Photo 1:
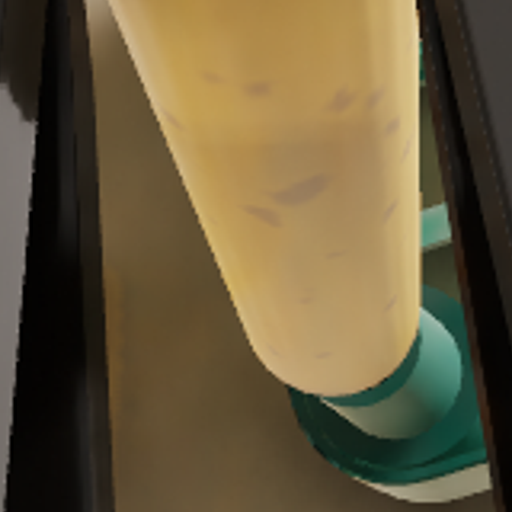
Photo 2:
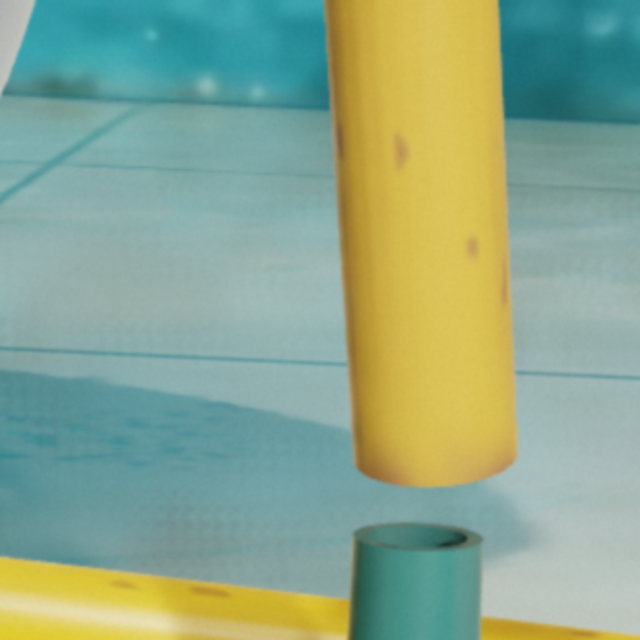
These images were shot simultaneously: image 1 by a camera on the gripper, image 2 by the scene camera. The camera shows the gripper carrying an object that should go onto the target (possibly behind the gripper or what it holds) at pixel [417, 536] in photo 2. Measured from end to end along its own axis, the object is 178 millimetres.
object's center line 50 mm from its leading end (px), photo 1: [311, 212]
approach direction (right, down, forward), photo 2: [-0.05, 0.97, 0.22]
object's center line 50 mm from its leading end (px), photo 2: [413, 42]
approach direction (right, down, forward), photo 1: [0.33, 0.26, 0.91]
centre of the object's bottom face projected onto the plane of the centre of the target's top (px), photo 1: [352, 325]
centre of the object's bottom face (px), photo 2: [436, 455]
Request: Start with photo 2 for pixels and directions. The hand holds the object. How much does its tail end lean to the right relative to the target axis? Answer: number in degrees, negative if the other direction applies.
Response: -5
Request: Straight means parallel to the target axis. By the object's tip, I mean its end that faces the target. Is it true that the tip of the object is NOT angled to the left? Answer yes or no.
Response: yes
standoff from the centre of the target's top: 10 mm
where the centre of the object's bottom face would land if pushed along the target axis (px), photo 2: [432, 537]
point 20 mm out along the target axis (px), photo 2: [424, 371]
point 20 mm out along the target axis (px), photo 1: [311, 307]
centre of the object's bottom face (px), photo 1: [331, 308]
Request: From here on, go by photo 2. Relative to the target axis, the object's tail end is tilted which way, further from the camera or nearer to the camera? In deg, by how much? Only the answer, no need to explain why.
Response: nearer, 11°
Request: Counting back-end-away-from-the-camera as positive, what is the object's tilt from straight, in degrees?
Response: -11 degrees
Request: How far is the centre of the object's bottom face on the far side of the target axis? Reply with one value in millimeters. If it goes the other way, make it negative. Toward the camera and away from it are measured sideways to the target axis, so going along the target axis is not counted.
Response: 0
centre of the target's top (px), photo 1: [354, 340]
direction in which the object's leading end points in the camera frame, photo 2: [0.04, 0.92, 0.40]
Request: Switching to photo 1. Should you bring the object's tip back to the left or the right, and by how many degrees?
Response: The right, 12°
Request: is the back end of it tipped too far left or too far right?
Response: right
